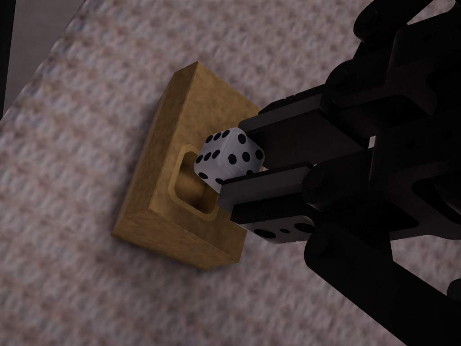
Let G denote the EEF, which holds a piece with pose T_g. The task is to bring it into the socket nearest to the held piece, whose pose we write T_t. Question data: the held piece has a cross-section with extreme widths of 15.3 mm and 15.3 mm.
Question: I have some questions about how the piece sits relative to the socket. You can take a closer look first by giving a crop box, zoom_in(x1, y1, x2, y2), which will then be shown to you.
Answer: zoom_in(140, 80, 300, 240)
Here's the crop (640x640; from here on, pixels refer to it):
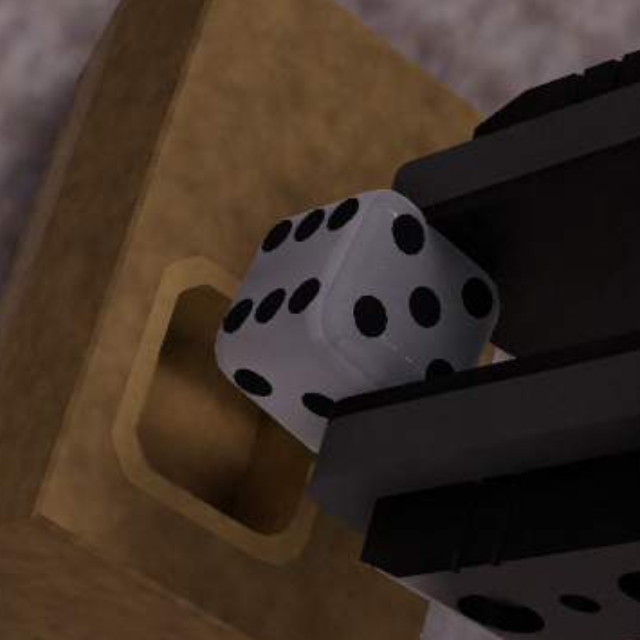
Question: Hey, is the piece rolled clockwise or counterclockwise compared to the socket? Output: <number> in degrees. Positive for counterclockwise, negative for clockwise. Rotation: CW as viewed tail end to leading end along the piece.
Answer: -8.2
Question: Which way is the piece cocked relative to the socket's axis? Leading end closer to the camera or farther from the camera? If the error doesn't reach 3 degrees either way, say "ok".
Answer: ok
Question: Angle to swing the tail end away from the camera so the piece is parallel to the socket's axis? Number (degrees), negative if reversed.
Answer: 1.4
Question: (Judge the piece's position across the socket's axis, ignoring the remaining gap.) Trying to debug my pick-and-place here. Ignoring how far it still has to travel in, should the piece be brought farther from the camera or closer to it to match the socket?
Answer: Farther
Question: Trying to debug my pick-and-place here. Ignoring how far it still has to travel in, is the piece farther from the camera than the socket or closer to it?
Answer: Closer
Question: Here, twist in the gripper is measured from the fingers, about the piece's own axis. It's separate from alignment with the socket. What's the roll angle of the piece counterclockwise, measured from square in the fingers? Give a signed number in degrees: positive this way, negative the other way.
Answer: -9.7
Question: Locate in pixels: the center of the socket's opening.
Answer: (236, 411)
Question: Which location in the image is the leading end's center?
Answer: (294, 344)
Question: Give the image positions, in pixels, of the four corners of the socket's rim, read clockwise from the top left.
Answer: (186, 269), (337, 370), (285, 551), (126, 454)
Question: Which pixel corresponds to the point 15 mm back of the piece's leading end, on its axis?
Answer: (422, 307)
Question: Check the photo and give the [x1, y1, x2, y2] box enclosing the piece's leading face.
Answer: [192, 215, 390, 473]
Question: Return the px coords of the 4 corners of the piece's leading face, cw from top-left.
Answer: (266, 215), (390, 327), (323, 473), (192, 361)
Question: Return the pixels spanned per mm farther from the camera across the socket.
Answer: 9.2
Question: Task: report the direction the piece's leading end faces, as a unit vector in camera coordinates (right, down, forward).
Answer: [-0.65, 0.17, 0.74]
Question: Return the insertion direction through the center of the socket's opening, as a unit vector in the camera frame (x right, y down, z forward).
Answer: [-0.66, 0.19, 0.73]
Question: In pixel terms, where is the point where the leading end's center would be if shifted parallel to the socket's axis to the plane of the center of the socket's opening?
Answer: (186, 377)
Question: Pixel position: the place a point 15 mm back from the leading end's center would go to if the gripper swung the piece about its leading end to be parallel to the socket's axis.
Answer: (424, 303)
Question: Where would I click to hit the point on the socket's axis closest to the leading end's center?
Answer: (344, 379)
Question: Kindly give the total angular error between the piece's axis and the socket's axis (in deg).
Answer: 1.7 degrees
